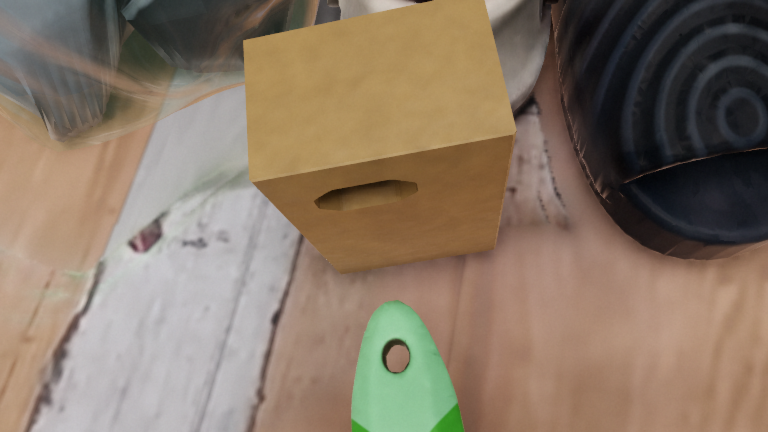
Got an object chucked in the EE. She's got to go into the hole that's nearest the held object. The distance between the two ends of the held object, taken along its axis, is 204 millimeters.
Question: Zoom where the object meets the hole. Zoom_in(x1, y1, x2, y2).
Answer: zoom_in(160, 42, 550, 432)
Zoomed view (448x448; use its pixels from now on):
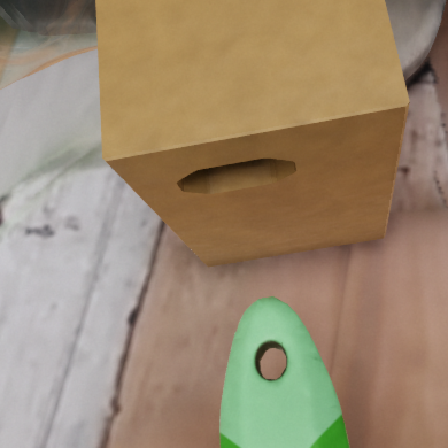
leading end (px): [266, 299]
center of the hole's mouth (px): [237, 177]
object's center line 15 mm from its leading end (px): [273, 362]
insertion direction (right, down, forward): [-0.13, -0.93, 0.35]
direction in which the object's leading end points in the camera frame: [-0.11, -0.87, 0.49]
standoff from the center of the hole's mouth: 30.7 mm
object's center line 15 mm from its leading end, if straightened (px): [274, 364]
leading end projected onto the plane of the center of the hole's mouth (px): [250, 180]
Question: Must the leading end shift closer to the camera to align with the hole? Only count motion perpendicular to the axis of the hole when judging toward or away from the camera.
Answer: yes
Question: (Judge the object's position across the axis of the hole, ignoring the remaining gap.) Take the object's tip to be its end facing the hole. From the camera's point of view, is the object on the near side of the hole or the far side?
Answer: The far side.
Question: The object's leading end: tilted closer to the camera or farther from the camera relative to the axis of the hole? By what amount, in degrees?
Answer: 9° farther
